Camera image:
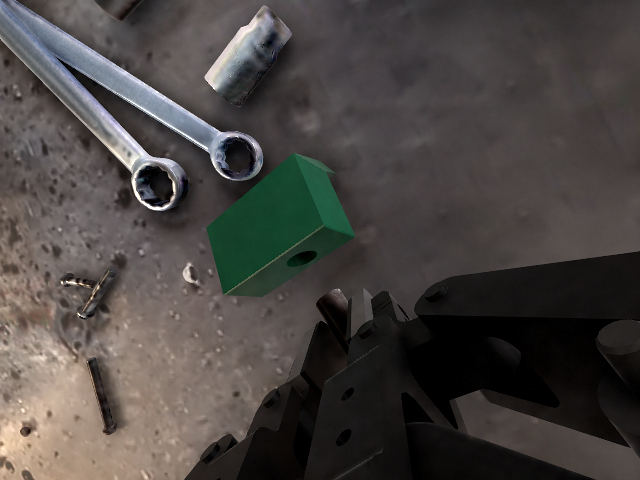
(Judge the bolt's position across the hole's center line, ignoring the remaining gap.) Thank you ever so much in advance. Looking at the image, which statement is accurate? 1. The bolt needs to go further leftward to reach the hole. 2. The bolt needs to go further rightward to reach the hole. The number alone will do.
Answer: 1
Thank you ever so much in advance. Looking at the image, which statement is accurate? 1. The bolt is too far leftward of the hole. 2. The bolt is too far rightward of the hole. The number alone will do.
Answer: 2
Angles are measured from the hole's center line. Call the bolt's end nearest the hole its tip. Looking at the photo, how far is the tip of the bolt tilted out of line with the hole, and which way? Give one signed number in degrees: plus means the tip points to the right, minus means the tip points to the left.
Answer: -12°
